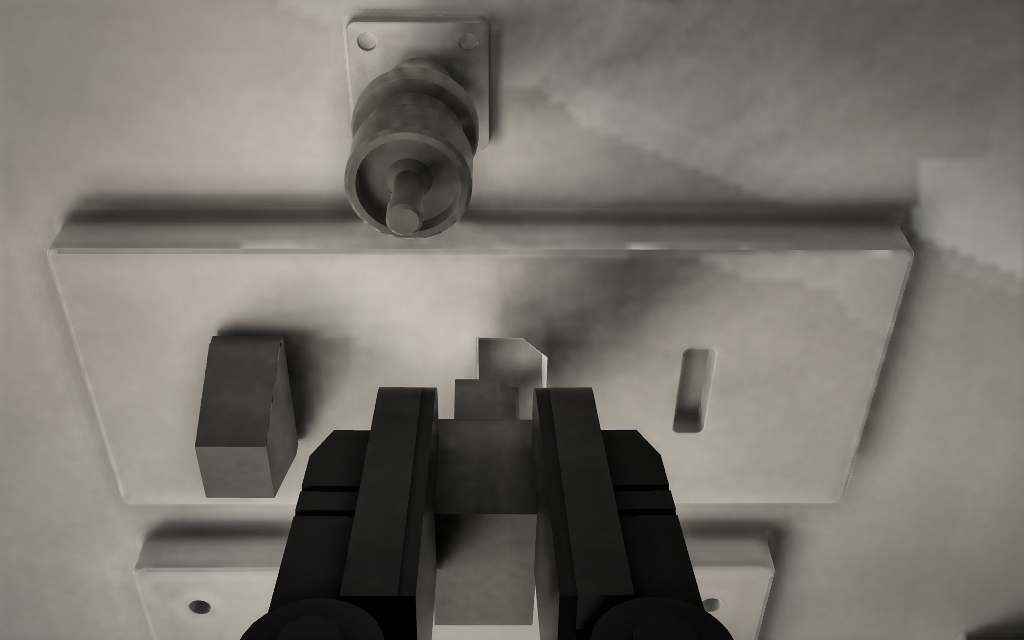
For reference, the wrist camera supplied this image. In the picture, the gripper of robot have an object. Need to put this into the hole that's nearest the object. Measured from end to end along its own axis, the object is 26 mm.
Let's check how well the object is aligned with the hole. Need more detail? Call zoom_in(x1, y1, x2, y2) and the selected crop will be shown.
zoom_in(240, 260, 600, 620)
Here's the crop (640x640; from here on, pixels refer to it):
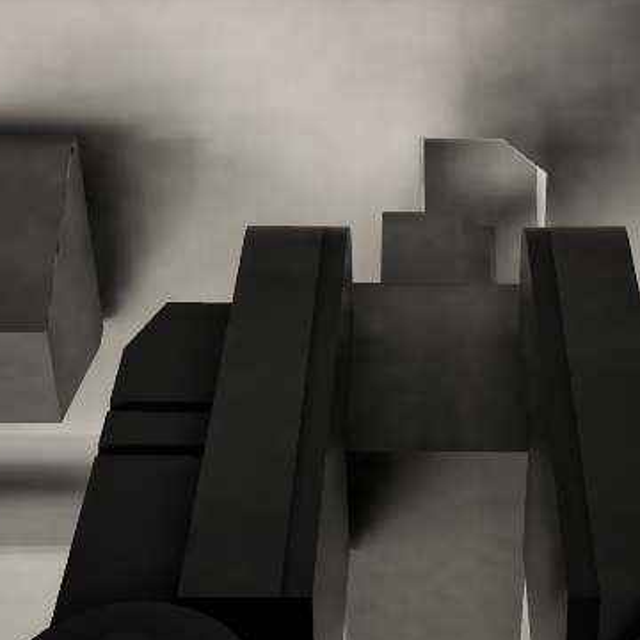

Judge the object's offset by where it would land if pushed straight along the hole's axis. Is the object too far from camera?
No

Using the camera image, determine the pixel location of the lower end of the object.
(434, 291)

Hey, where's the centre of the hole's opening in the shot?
(482, 227)

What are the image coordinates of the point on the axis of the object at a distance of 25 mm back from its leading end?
(435, 546)

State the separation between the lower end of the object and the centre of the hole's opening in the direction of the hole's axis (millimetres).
8.8 mm

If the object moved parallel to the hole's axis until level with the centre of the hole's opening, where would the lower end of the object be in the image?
(435, 217)
